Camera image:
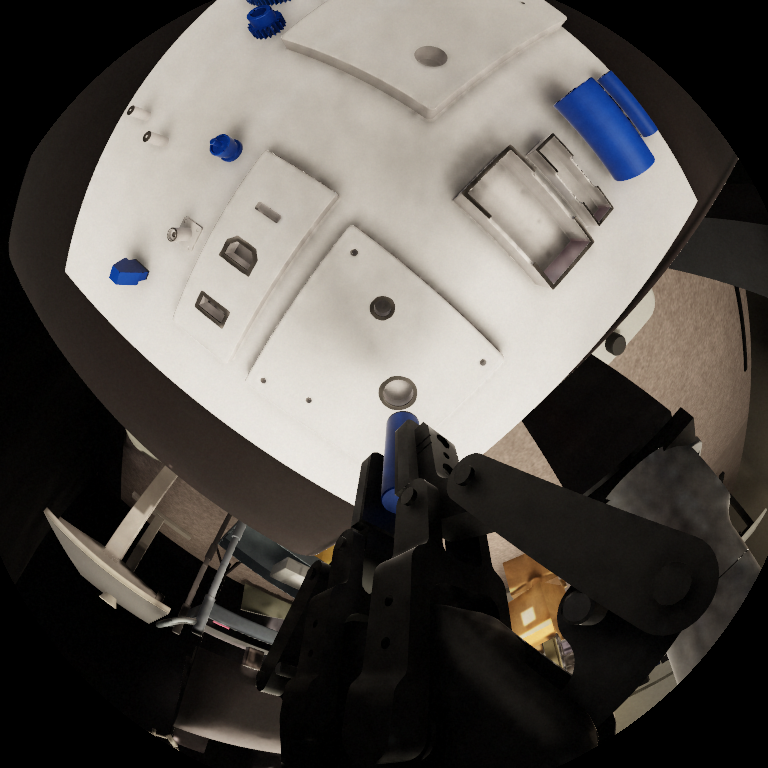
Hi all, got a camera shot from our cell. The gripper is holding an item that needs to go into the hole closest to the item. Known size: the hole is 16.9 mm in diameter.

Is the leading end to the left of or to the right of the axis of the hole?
right

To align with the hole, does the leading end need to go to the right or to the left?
left

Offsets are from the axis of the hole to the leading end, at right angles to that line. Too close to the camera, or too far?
Too far.

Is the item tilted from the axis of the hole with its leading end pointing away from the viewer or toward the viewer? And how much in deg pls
0°

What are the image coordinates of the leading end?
(402, 424)

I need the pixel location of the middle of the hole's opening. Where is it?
(398, 393)

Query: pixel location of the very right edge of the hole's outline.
(413, 392)

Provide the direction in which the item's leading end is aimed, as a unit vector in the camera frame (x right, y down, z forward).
[0.05, -0.44, 0.90]

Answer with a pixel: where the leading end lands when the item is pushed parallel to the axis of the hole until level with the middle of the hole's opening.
(401, 397)

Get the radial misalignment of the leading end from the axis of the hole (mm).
2.9 mm
